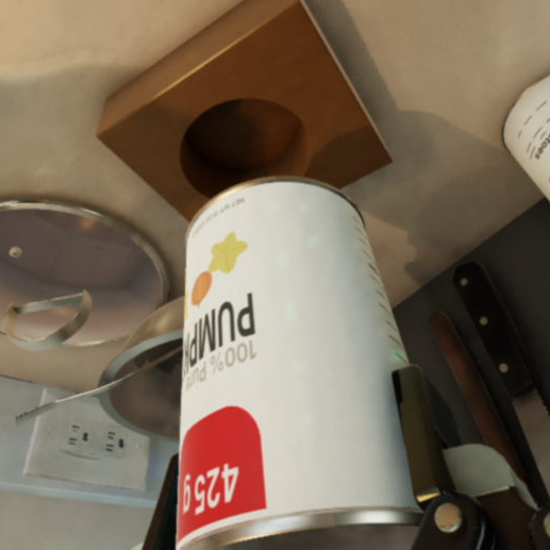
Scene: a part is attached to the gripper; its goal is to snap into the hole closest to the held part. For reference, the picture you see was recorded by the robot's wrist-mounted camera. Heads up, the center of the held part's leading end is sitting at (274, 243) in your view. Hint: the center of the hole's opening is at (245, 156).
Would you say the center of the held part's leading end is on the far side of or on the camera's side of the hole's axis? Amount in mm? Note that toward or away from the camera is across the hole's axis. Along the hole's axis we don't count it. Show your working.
Leading end at (274, 243), hole at (245, 156)
Gap along the axis ≈ 86.8 mm
Pushed straight in, it lands at (256, 129)
Its miss has a component of 25.3 px towards the camera
Scale that way ≈ 1.45 px/mm
Offset = 25.3 / 1.45 = 17.4 mm
So: 17.4 mm to the camera's side
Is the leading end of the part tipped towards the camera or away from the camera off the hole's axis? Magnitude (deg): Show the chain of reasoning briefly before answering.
If it were straight, the part would be seen about 47° from end-on
It's seen about 48° from end-on
Its rear end leans 48 - 47 = 1° away from the camera, so its leading end points towards the camera
So: 1° towards
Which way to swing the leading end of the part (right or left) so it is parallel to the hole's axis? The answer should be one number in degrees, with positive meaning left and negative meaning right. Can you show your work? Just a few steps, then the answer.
Leading end at (274, 243)
50 mm back along its center line: (290, 350)
If it were straight, that would be at (291, 348)
The difference has a component of 1.7 px left
At about 2.88 px/mm, that's 1.7 / 2.88 = 0.6 mm
Its rear end leans asin(0.6 / 50) = 1° that way, so its leading end points right
So: 1
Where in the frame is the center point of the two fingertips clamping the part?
(300, 409)
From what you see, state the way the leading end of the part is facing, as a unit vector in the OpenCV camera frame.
[-0.06, -0.69, 0.72]
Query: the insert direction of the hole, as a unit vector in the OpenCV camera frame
[-0.07, -0.68, 0.73]
